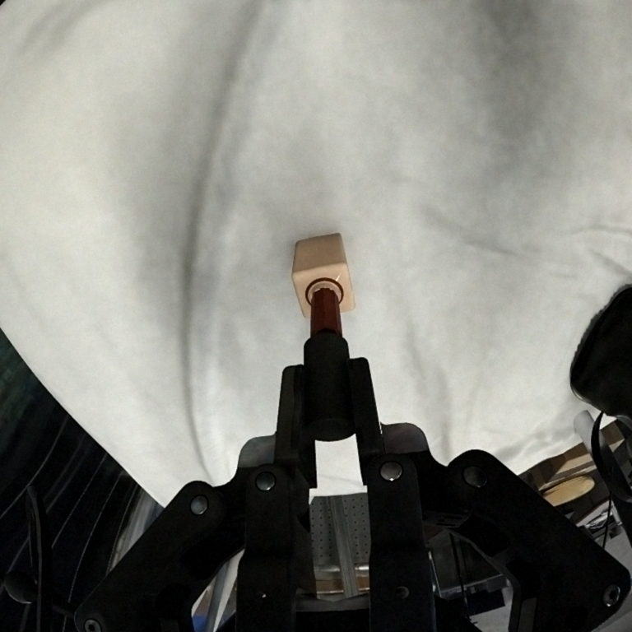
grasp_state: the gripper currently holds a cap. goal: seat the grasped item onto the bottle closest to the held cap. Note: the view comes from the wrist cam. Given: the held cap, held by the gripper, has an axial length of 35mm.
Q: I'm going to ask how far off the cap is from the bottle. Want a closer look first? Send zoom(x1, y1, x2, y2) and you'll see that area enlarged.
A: zoom(220, 290, 380, 450)
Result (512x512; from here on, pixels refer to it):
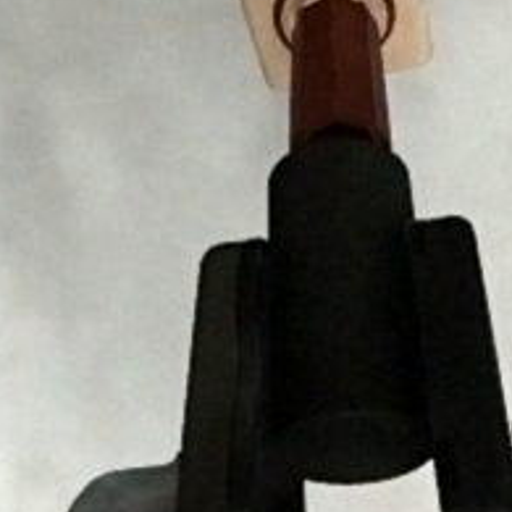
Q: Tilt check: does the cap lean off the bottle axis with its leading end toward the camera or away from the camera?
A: Toward
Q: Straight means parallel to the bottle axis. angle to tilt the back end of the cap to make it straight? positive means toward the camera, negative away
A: +9°
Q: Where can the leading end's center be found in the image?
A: [338, 184]
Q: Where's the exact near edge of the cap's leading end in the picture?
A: [336, 135]
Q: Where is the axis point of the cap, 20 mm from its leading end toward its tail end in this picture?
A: [347, 328]
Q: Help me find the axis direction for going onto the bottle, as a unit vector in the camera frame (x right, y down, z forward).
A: [0.00, -0.58, 0.82]
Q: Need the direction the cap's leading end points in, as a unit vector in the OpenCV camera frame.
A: [-0.03, -0.69, 0.72]
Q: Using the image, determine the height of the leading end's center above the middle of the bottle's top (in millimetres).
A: 6.4
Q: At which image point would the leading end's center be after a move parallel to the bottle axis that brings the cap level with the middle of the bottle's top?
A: [337, 150]
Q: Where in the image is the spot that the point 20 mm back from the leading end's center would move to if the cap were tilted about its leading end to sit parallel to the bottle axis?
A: [343, 310]
